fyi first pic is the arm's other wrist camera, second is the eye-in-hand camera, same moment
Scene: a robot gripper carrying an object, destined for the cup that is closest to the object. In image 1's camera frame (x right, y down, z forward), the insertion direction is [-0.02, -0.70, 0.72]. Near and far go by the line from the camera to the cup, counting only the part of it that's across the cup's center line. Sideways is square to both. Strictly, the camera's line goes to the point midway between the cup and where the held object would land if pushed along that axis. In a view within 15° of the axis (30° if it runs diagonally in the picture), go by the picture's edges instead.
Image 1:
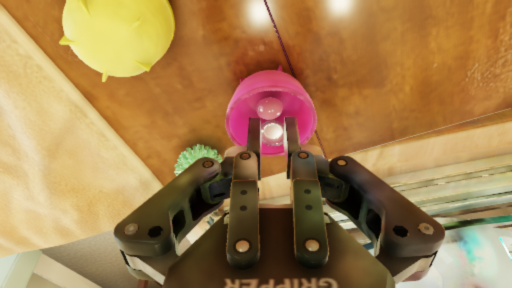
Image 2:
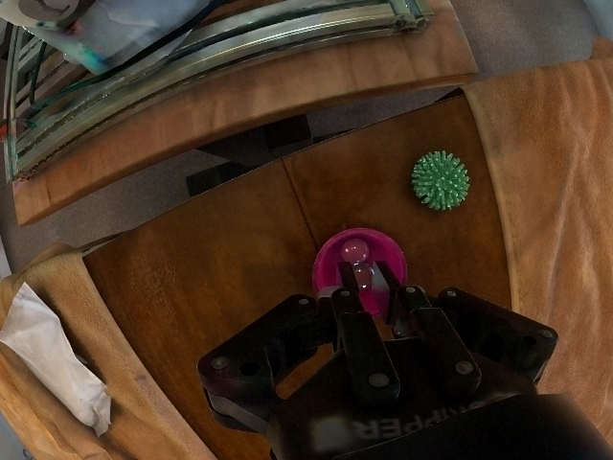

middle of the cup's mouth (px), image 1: (271, 125)
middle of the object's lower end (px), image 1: (273, 131)
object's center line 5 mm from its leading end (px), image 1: (273, 135)
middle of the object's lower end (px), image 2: (359, 273)
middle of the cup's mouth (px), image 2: (361, 277)
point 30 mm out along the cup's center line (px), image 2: (369, 294)
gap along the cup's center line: 2.3 mm
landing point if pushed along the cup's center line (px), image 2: (359, 272)
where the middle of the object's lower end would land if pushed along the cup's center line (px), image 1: (273, 128)
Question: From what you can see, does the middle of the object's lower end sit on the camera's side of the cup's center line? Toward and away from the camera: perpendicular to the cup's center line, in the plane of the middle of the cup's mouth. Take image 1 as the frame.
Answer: no
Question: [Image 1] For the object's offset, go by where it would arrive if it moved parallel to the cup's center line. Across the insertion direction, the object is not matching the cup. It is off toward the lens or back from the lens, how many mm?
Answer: Back from the lens, 3.0 mm.
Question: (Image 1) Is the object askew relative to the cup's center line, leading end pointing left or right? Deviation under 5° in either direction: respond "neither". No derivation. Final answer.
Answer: neither
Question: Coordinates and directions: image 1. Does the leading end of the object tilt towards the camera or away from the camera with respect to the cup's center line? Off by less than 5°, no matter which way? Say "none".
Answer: away
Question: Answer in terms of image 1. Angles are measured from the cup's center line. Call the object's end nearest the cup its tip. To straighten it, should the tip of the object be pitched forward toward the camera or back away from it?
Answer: The tip should be pitched forward toward the camera.
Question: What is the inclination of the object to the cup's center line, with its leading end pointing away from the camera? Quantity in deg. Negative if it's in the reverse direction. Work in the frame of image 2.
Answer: -12
